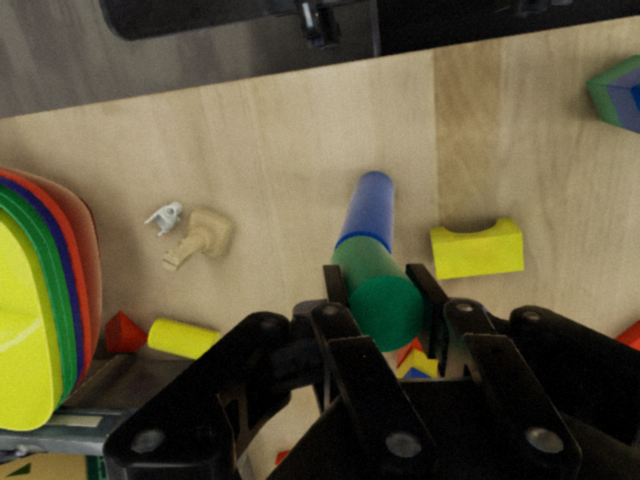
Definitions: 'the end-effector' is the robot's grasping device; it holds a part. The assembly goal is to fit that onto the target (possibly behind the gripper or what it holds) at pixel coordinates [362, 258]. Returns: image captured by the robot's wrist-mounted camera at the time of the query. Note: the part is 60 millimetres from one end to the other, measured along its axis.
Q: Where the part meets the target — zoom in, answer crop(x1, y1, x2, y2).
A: crop(260, 170, 480, 390)
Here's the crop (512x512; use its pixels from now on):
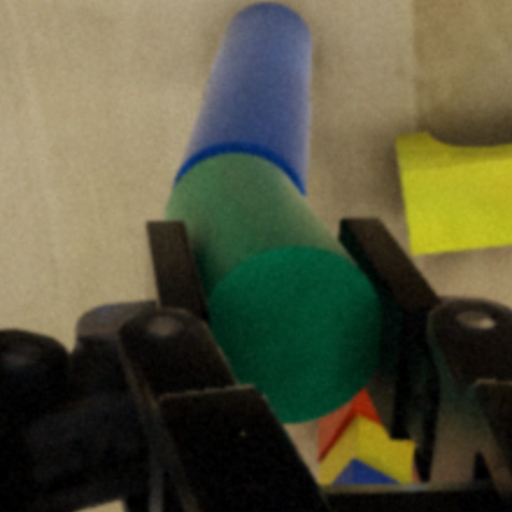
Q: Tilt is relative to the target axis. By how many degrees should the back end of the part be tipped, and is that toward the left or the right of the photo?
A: 12°, toward the left.
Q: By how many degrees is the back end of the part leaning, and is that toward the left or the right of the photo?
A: 12°, toward the right.
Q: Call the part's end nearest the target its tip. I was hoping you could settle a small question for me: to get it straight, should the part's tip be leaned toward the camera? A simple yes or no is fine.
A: Yes
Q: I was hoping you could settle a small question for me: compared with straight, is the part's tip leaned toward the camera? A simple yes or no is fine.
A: No
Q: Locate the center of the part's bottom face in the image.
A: [232, 219]
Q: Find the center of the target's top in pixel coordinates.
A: [237, 204]
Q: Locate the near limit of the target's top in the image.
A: [249, 143]
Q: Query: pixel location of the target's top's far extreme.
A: [226, 262]
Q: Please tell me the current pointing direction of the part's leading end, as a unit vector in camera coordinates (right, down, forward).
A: [-0.06, -0.25, 0.97]
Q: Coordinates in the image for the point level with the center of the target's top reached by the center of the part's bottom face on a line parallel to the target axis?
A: [235, 205]
